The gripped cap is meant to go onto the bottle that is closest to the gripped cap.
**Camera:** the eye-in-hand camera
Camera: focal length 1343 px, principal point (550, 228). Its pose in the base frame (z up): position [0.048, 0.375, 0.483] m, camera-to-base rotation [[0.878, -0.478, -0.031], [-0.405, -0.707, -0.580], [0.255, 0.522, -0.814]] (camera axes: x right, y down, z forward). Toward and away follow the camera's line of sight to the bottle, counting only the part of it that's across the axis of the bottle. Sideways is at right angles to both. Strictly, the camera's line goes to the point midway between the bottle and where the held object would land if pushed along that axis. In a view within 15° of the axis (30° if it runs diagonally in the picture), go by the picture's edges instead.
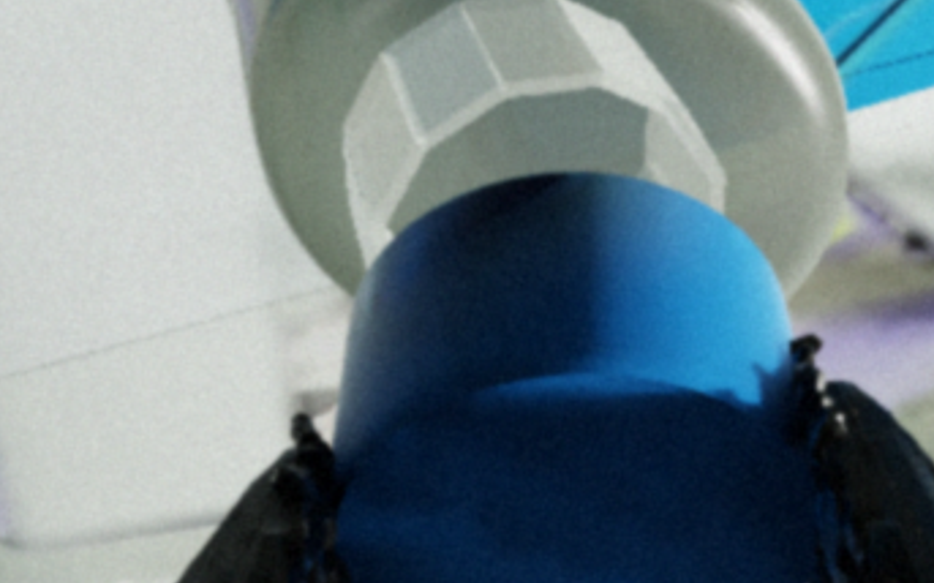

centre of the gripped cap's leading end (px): (568, 351)
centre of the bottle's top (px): (552, 240)
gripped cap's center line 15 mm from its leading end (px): (575, 482)
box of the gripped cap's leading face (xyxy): [347, 171, 787, 498]
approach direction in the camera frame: [-0.26, -0.52, 0.81]
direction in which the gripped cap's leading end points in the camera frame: [-0.03, -0.61, 0.79]
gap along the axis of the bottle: 6 mm
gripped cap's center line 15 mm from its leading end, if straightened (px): (619, 466)
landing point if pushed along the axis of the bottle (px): (550, 311)

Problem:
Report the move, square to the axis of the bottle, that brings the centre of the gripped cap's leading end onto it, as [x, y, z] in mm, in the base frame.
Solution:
[3.3, 6.8, 0.0]

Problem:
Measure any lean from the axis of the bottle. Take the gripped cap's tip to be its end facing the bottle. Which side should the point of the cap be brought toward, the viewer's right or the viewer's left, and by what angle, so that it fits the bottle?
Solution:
The viewer's left, 14°

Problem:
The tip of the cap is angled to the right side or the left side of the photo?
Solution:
It is angled to the right side.

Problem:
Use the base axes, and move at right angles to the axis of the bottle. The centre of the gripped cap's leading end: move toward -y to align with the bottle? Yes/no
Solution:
no

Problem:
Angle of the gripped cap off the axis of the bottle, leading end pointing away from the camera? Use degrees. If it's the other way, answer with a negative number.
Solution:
0

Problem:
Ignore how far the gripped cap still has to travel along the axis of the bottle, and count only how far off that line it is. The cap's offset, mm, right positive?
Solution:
-3 mm

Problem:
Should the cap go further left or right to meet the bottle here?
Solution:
right

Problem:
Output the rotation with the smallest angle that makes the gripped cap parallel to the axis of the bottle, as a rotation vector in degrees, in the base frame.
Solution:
[1, 14, 0]

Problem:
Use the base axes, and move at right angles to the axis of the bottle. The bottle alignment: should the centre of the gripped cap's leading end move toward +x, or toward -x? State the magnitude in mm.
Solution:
3 mm +x

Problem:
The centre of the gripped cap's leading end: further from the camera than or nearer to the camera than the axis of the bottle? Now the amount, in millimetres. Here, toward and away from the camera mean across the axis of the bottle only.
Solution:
7 mm further

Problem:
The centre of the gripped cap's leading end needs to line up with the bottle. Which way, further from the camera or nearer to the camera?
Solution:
nearer
